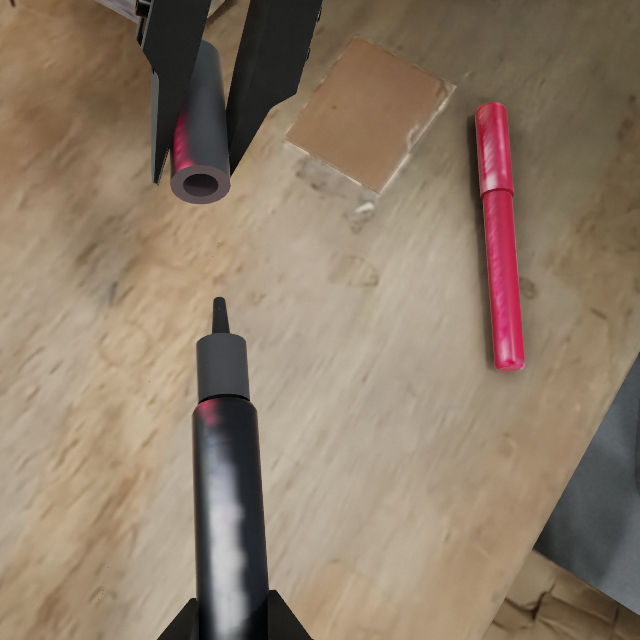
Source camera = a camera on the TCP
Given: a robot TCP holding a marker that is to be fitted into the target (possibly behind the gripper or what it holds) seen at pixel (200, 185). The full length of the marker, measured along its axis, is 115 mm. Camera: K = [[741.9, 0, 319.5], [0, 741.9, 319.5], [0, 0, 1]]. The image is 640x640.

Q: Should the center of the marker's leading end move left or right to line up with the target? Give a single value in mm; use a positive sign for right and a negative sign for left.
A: -3.1
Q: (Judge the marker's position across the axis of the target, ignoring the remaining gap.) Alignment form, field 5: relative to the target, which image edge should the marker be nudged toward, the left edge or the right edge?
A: Left edge
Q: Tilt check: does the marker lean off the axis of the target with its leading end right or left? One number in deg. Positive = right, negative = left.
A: 0
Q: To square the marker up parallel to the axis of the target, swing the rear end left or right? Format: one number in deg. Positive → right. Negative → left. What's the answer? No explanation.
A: 0
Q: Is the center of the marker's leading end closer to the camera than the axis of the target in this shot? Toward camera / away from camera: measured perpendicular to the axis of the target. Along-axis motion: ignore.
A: no
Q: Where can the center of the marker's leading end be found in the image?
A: (219, 299)
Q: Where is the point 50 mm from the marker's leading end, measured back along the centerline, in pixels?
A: (228, 504)
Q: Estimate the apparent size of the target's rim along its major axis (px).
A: 35 px
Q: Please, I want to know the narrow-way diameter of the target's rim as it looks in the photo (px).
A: 23 px
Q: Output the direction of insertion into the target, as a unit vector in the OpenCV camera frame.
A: [-0.11, -0.86, 0.49]
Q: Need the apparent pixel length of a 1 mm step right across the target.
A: 3.9
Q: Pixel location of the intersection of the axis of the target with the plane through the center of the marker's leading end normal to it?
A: (205, 292)
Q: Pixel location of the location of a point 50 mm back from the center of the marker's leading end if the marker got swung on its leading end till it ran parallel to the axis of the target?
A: (230, 504)
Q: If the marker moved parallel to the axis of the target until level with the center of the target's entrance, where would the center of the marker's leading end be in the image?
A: (213, 193)
